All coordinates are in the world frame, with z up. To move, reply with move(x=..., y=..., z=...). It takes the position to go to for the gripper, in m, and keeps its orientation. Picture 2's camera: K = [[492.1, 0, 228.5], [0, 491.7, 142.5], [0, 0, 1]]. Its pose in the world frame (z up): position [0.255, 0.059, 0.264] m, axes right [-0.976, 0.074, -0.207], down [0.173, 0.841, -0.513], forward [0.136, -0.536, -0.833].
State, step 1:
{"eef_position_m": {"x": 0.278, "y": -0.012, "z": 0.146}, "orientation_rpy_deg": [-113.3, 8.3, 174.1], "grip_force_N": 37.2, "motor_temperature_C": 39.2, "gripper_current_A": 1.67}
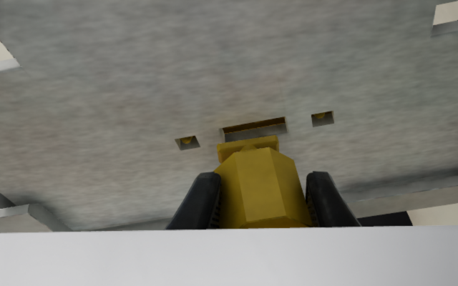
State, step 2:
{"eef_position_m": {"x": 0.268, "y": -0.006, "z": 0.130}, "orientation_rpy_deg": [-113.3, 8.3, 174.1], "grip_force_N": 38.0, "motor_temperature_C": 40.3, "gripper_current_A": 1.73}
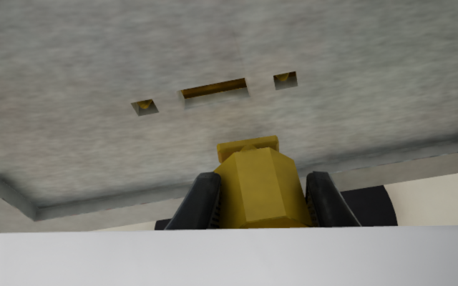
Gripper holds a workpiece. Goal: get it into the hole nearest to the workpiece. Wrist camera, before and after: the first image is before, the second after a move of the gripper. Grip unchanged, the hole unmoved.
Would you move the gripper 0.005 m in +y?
move(x=0.268, y=-0.001, z=0.130)

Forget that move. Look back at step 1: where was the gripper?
{"x": 0.278, "y": -0.012, "z": 0.146}

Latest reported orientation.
[-113.3, 8.3, 174.1]
